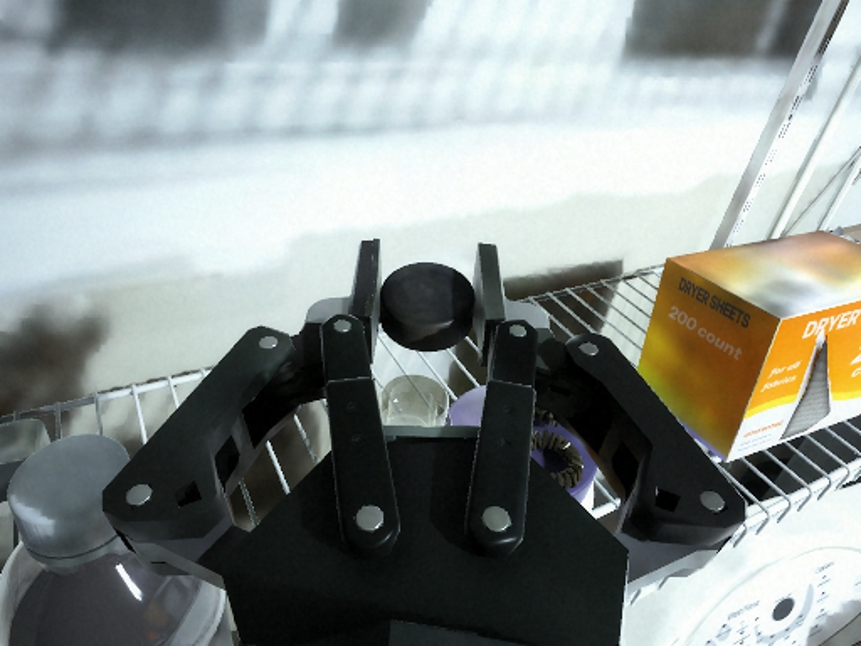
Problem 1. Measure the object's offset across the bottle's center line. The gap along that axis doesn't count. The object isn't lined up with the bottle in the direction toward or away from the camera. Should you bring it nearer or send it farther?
Nearer
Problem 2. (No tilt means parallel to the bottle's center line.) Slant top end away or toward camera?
away
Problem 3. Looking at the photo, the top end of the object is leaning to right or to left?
left
